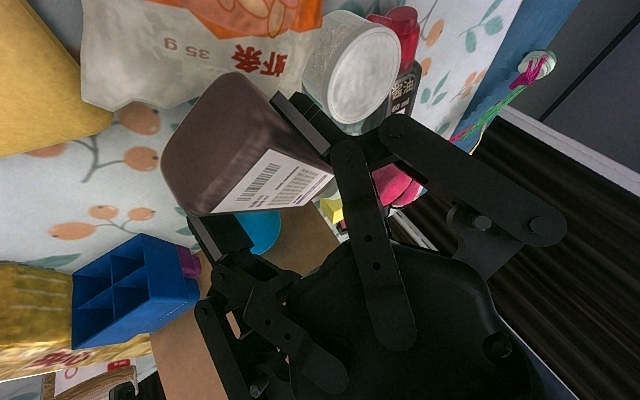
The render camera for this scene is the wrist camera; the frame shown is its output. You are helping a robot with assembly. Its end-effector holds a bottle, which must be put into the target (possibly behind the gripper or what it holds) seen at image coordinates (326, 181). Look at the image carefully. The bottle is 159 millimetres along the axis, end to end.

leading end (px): (320, 178)
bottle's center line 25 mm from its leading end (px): (312, 176)
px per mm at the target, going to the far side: 0.7
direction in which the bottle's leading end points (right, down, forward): [0.31, 0.01, 0.95]
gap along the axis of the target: 8.7 mm
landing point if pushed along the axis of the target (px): (324, 180)

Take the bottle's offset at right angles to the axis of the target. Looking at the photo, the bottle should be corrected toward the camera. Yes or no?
Yes

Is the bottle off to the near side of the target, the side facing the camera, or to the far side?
far

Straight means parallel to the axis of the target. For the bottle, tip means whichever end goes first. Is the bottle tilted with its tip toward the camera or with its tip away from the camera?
It's tilted 19° with its tip away from the camera.

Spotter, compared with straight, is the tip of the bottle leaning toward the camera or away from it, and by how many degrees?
Away from the camera, 19°

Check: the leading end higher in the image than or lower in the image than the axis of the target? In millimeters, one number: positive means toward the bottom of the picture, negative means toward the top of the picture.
-0.9
